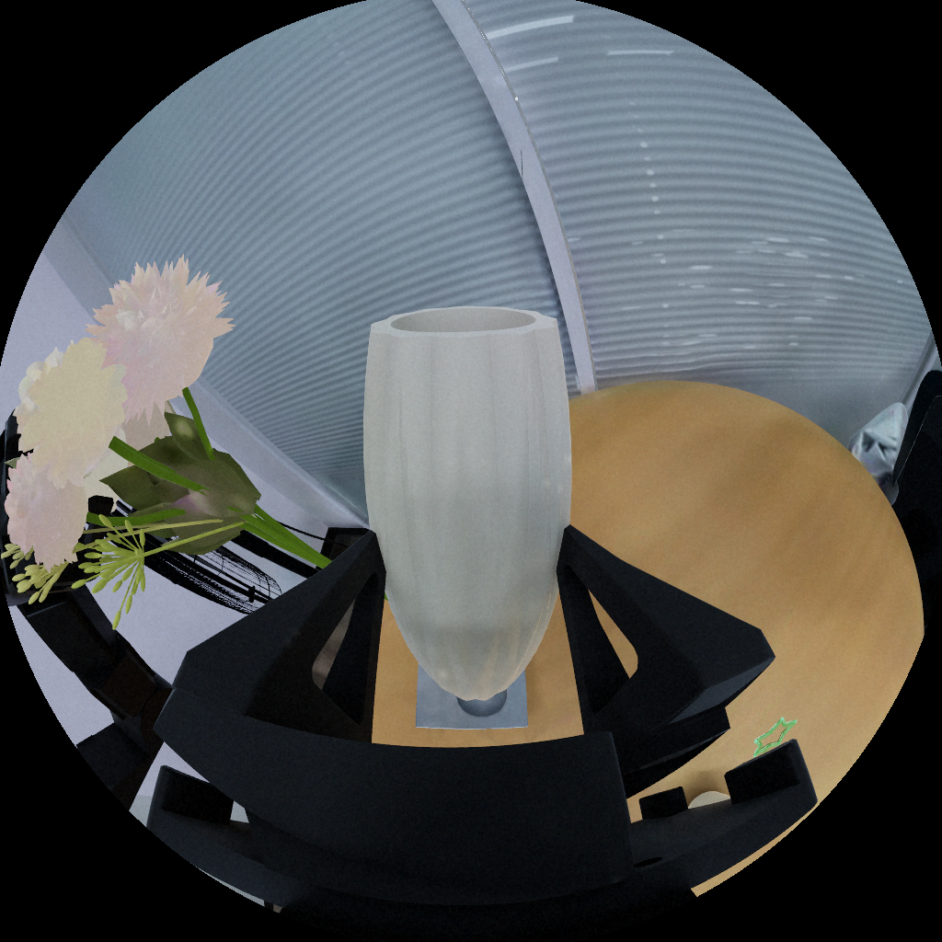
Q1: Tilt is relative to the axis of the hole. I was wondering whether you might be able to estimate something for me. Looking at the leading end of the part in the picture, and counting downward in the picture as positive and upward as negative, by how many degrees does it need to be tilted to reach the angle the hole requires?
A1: -11°
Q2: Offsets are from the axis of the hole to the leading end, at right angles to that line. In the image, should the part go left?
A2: No
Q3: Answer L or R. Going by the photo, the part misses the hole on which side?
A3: L
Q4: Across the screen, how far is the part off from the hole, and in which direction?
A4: 4.4 mm to the left
